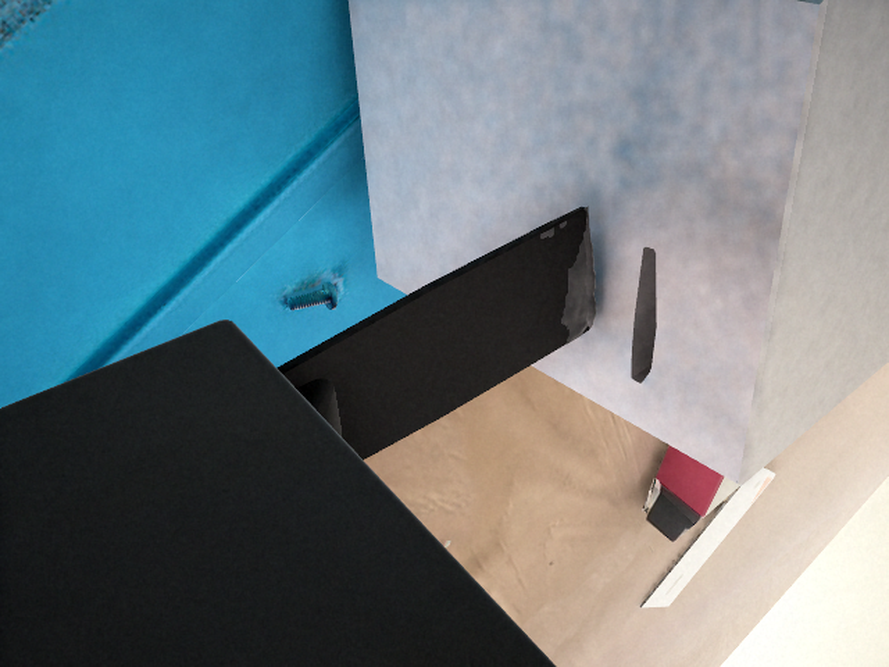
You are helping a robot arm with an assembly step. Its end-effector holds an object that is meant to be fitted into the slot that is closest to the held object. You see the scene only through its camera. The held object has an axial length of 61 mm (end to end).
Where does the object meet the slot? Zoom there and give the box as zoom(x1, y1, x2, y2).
zoom(330, 100, 750, 520)
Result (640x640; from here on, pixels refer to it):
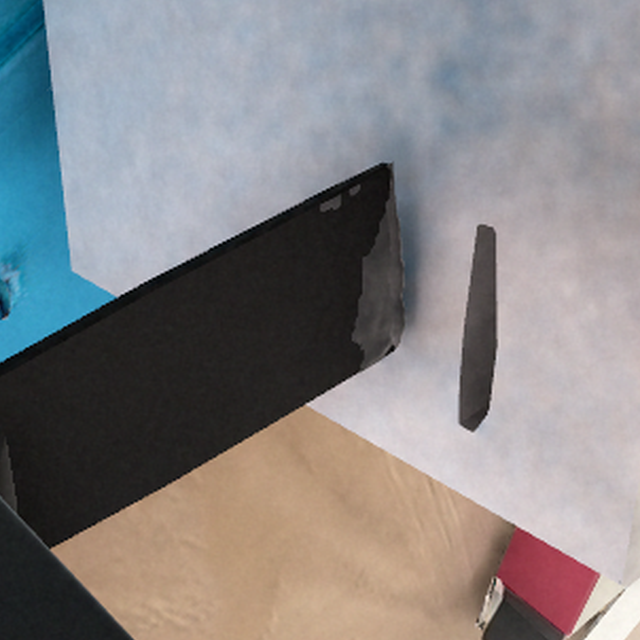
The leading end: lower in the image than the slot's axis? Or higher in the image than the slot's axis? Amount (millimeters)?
6.8 mm higher
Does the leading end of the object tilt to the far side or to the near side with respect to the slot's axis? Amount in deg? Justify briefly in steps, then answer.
Leading end at (404, 256)
30 mm back along its center line: (33, 462)
If it were straight, that would be at (37, 459)
The difference has a component of 5.1 px to the far side
At about 7.87 px/mm, that's 5.1 / 7.87 = 0.6 mm
Its rear end leans asin(0.6 / 30) = 1° that way, so its leading end points to the near side
Answer: 1 degree to the near side
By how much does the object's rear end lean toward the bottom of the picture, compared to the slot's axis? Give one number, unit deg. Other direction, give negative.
0
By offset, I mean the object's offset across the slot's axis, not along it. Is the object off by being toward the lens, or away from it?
Away from the lens, 1.7 mm.
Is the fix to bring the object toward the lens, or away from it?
Toward the lens, 1.7 mm.
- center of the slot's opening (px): (480, 334)
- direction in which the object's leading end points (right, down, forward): [0.76, -0.41, 0.51]
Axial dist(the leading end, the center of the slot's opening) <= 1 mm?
yes
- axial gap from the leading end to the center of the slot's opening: 0.7 mm
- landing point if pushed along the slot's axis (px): (410, 253)
